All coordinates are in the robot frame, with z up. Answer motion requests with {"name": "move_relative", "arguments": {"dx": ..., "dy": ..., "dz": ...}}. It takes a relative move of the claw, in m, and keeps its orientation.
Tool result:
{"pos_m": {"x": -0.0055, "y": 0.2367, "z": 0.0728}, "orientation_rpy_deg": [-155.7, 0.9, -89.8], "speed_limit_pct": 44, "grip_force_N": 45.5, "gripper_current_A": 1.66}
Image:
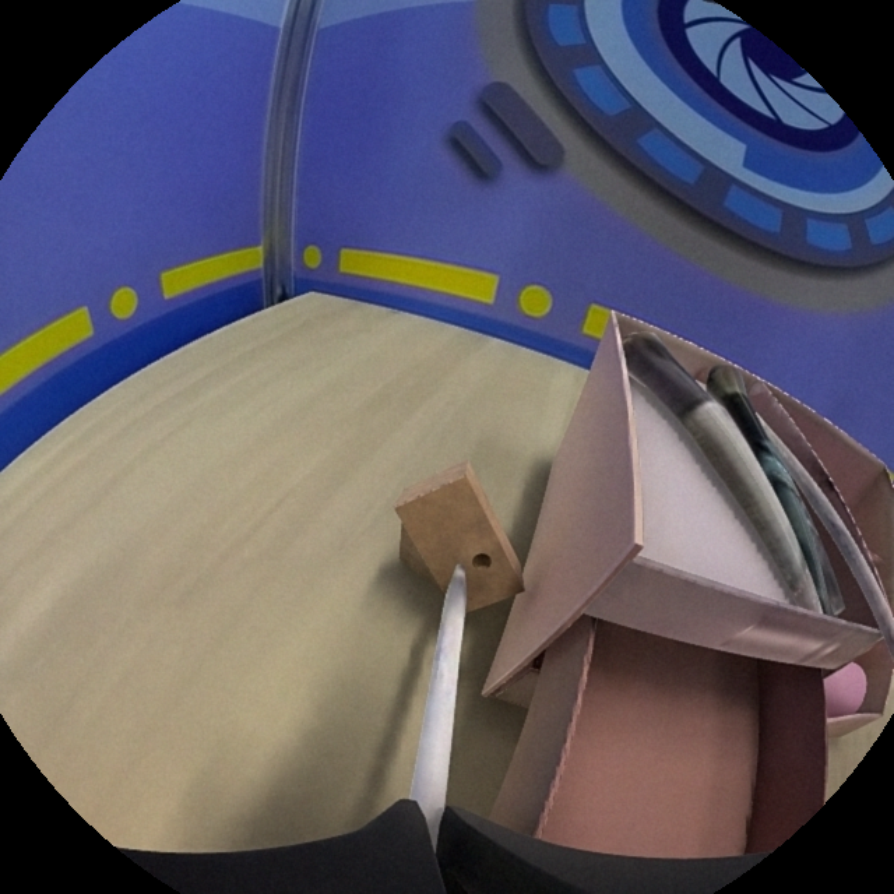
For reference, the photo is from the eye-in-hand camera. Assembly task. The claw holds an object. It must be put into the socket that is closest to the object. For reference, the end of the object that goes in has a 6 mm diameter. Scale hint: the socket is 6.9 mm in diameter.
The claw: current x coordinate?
-0.0055
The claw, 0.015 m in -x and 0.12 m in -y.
{"name": "move_relative", "arguments": {"dx": -0.0150, "dy": -0.1200, "dz": 0.0000}}
